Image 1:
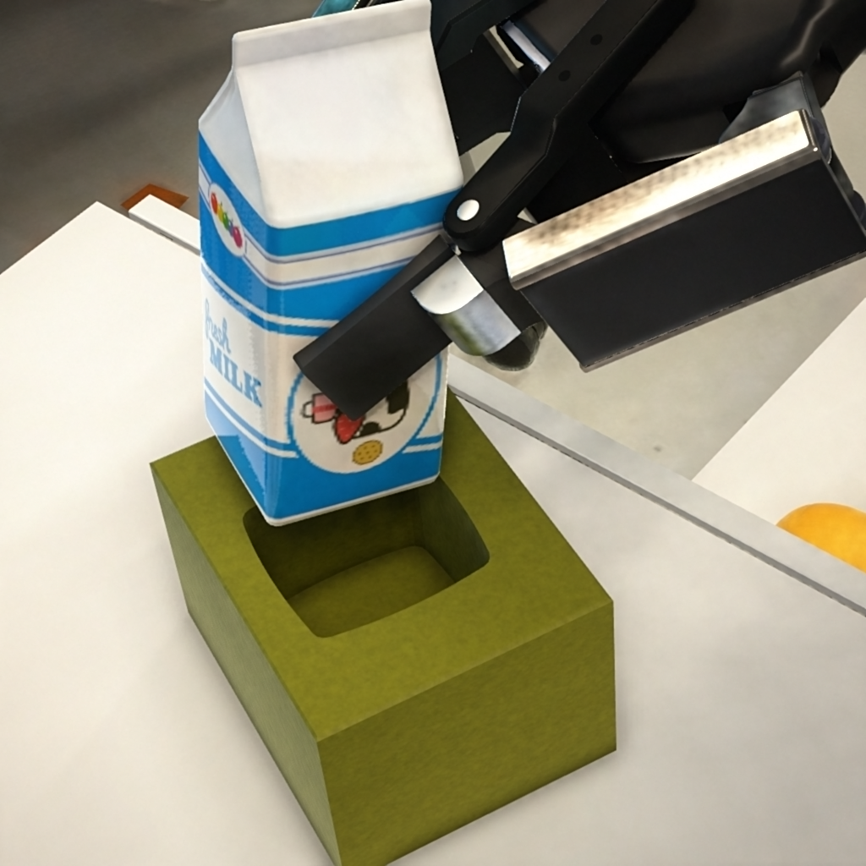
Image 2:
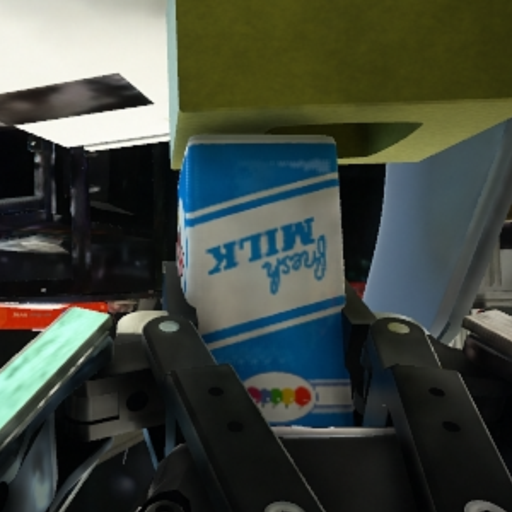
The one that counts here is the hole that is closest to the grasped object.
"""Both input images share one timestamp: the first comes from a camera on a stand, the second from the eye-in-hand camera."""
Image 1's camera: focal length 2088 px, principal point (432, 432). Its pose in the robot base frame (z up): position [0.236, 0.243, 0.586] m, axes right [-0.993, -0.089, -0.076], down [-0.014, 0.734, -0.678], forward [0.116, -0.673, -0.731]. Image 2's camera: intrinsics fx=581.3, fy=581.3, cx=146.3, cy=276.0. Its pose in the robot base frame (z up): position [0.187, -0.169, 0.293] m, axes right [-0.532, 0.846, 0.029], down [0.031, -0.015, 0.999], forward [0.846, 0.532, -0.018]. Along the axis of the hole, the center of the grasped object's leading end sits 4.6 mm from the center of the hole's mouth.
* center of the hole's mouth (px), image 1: (364, 537)
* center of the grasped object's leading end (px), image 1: (321, 451)
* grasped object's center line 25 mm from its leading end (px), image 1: (323, 361)
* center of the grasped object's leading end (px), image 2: (248, 160)
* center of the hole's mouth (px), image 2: (325, 143)
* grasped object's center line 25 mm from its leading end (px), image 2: (251, 245)
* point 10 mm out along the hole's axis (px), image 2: (327, 178)
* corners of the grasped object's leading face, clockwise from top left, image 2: (188, 131), (337, 132), (296, 184), (178, 183)
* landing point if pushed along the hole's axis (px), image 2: (248, 145)
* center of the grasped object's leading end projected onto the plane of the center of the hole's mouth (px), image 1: (323, 465)

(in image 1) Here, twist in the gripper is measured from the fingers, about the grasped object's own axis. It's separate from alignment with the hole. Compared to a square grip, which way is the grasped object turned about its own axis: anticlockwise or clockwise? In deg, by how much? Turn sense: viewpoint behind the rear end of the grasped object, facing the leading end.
0°

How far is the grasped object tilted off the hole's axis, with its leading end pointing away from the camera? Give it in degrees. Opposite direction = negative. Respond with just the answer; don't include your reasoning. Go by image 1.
-4

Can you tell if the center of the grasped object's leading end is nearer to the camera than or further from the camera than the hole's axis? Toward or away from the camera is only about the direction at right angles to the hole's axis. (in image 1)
further

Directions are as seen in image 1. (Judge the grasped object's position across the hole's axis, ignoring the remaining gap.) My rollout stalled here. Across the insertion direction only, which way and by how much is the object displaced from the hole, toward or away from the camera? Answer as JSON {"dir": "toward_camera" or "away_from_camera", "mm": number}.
{"dir": "away_from_camera", "mm": 22}

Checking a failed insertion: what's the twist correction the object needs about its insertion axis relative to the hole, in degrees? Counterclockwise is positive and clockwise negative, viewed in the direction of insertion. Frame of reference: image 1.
2°

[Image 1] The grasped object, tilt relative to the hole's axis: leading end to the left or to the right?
left

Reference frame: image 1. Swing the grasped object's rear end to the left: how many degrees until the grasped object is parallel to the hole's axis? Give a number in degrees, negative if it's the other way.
8

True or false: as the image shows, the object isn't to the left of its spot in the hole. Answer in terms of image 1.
False
